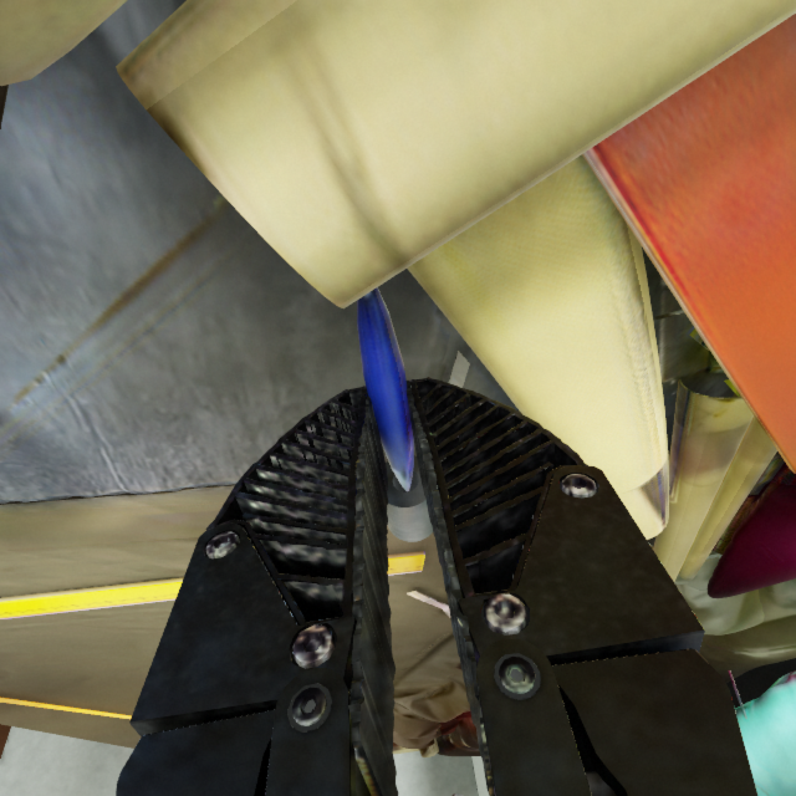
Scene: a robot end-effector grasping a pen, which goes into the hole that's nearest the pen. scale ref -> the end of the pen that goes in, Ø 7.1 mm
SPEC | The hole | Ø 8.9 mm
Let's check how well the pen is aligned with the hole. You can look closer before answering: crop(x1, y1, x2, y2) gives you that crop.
crop(360, 430, 490, 560)
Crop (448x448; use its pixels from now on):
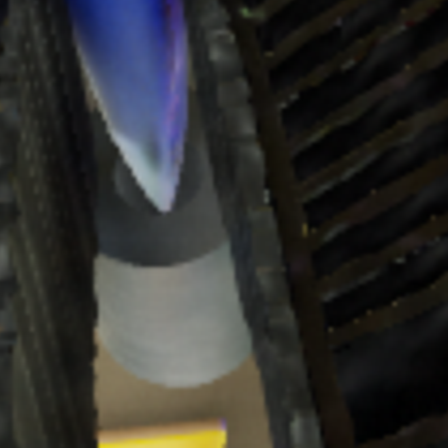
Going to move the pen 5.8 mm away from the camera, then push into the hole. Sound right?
Yes. It's already straight, so go ahead.
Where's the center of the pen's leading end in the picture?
(164, 205)
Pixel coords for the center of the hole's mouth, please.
(158, 172)
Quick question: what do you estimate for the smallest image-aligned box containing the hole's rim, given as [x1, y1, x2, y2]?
[114, 132, 203, 213]
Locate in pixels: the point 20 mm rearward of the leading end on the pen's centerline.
(144, 100)
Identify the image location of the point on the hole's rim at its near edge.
(166, 213)
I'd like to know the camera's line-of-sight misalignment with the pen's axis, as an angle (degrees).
26.1
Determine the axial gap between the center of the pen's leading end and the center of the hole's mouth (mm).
4.2
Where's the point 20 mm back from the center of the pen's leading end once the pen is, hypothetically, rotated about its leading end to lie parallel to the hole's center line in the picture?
(145, 96)
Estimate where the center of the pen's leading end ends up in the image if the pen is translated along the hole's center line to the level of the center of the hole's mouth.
(168, 225)
